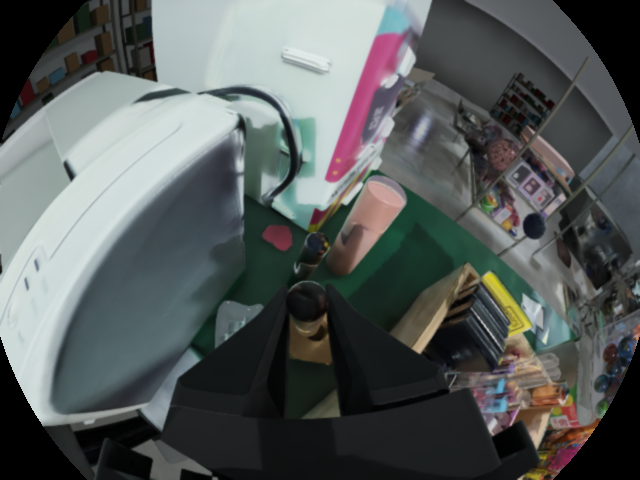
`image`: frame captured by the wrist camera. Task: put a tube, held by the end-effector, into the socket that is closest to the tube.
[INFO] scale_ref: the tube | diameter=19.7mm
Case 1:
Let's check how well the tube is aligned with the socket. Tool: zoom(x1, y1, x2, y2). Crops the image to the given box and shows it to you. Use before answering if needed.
zoom(240, 270, 340, 370)
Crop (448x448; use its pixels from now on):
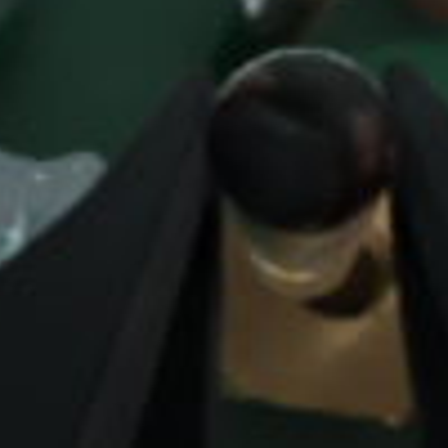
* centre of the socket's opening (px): (341, 265)
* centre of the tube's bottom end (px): (302, 248)
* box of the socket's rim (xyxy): [285, 211, 396, 319]
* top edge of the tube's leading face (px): (303, 198)
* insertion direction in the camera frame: [-0.20, 0.50, 0.84]
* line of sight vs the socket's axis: 14 degrees

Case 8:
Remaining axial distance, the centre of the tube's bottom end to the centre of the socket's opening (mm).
Unclear from nearly end-on: about 16 to 40 mm. A side view would settle it.
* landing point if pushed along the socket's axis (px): (286, 264)
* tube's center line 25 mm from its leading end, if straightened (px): (325, 224)

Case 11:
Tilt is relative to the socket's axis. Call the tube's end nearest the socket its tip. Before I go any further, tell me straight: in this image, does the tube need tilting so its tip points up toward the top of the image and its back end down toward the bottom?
No

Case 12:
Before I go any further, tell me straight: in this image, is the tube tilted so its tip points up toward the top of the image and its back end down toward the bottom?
Yes

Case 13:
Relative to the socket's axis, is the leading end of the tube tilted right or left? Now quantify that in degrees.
right, 9 degrees

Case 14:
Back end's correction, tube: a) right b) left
a
